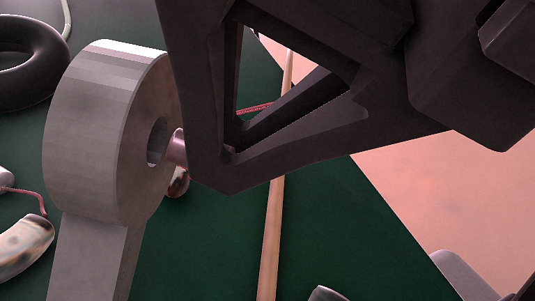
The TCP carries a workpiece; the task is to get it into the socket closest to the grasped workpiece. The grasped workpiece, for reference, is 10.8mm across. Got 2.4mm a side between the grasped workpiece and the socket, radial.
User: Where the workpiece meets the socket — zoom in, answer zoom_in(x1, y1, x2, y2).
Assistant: zoom_in(100, 90, 210, 200)
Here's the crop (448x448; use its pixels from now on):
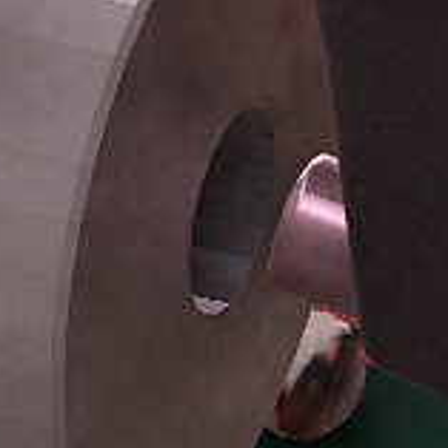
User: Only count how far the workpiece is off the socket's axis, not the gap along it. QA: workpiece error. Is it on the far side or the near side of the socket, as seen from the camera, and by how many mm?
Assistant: Far side, 4.0 mm
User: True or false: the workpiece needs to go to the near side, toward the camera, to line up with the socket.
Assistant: True
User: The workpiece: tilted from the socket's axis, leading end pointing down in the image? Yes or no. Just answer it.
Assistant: No
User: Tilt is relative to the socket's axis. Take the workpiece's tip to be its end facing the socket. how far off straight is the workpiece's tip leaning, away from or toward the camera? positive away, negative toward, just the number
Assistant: -6°
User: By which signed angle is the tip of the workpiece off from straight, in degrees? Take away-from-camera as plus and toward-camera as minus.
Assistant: -6°
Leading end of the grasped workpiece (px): (294,219)
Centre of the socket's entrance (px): (234,210)
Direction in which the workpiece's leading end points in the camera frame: [-0.94, -0.34, 0.00]
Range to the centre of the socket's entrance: 14.4 cm
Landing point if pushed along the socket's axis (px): (252,209)
